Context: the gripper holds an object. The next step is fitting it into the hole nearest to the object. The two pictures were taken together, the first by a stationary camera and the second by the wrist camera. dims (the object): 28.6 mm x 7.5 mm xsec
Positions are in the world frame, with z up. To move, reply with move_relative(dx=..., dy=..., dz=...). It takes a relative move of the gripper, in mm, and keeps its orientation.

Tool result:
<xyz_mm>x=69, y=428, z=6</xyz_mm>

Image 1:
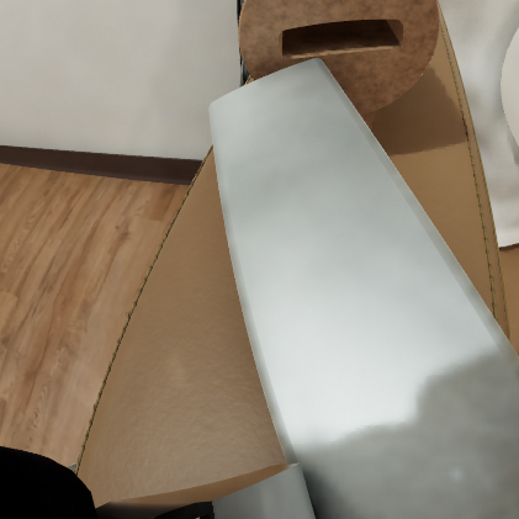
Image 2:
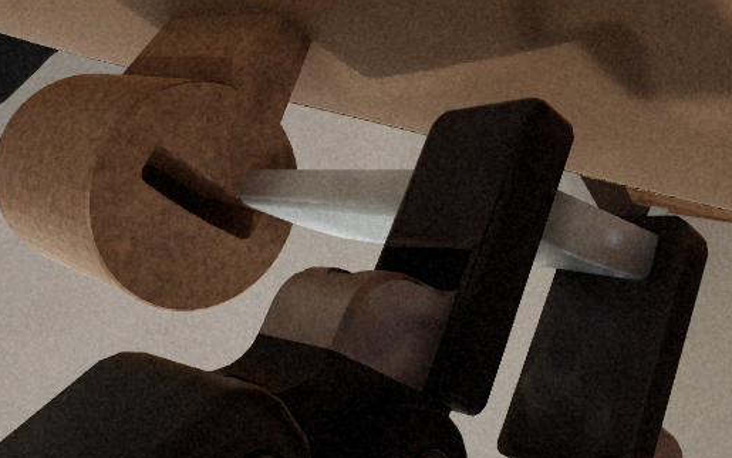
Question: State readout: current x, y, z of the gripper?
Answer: x=69, y=428, z=6

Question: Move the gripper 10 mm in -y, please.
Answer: move_relative(dx=0, dy=-10, dz=0)
